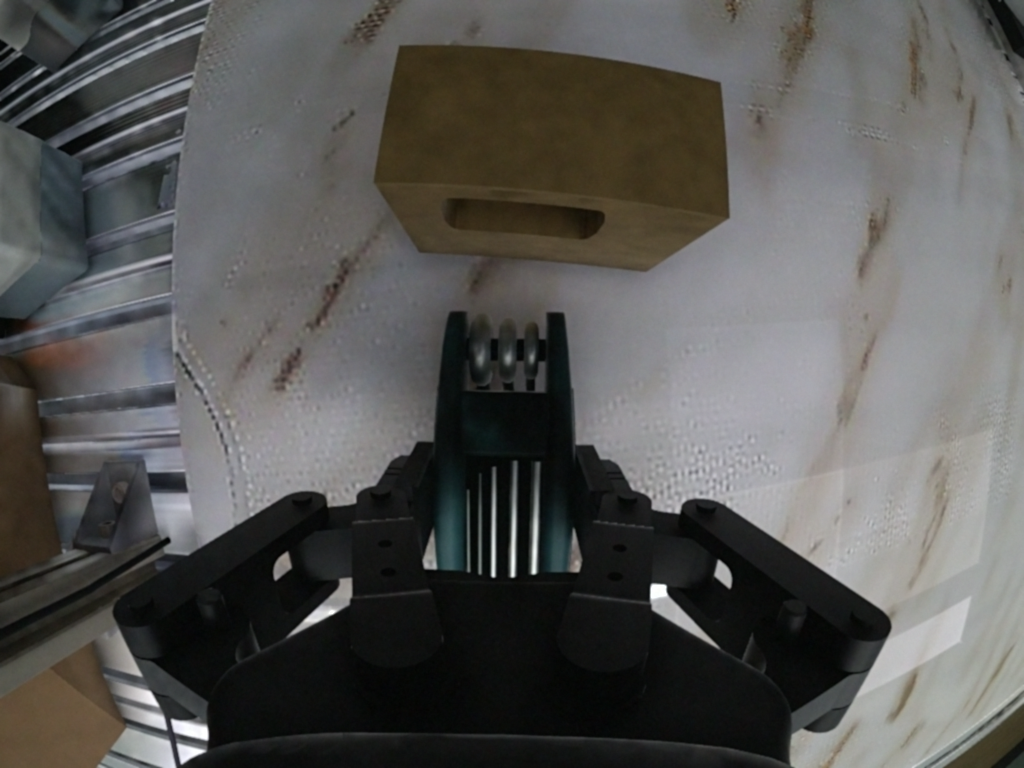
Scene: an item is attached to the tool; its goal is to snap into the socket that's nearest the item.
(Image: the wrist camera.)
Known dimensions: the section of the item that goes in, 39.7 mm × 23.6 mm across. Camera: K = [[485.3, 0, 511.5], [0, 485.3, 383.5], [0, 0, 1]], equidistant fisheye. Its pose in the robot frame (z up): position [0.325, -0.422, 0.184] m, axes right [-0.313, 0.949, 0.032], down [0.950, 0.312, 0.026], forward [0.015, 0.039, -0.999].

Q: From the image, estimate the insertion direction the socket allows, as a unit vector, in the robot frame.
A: [-0.97, -0.24, 0.00]
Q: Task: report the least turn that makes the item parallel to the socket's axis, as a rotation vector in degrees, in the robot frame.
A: [0, 0, -3]
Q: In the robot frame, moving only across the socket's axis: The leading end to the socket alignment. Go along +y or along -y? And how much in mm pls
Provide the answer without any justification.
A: +y, 2.2 mm
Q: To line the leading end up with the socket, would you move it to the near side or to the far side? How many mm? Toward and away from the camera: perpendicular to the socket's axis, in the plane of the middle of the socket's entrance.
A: near side, 9.3 mm
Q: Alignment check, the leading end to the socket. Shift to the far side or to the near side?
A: near side
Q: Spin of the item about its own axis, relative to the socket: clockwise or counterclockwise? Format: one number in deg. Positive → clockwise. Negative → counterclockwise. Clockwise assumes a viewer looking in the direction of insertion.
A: -3
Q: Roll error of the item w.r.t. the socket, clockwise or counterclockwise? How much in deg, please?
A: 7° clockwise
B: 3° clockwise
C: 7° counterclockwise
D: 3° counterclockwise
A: D
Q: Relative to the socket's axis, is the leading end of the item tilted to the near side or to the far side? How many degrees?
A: 0°
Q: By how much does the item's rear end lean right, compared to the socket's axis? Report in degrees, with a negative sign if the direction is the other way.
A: +3
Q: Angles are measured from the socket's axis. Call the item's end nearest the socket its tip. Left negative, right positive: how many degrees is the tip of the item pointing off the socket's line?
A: -3°
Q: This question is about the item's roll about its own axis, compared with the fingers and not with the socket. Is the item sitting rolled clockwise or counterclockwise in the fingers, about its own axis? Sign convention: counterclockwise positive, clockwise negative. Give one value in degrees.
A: +2
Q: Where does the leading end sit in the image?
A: x=506, y=311
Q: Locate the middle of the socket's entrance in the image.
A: x=522, y=219
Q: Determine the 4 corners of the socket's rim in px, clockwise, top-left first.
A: x=436, y=196, x=612, y=211, x=591, y=240, x=447, y=229
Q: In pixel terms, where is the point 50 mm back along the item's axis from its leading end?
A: x=504, y=478
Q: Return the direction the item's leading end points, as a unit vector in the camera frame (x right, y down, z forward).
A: [0.02, -1.00, -0.03]
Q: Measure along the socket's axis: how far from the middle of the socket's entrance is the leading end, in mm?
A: 25.9 mm
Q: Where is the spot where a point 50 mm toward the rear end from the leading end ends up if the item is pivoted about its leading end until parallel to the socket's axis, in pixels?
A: x=494, y=477
